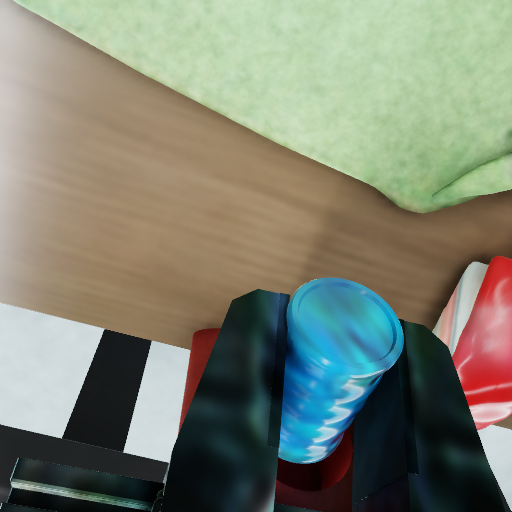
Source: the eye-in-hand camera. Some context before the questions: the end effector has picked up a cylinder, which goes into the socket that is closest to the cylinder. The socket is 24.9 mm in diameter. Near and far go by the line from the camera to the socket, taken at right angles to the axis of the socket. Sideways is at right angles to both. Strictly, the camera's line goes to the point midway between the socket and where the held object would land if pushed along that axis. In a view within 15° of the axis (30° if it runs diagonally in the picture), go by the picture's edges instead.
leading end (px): (294, 417)
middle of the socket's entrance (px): (301, 436)
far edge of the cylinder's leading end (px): (316, 385)
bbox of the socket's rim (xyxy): [249, 388, 352, 490]
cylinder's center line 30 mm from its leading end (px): (338, 336)
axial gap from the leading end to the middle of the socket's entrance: 4 mm
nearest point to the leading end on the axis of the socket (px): (307, 427)
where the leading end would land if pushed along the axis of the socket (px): (289, 426)
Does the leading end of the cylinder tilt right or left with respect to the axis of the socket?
right
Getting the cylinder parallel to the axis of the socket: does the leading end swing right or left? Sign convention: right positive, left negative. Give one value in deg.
-2
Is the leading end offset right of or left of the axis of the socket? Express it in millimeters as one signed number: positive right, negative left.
-4
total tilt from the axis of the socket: 2°
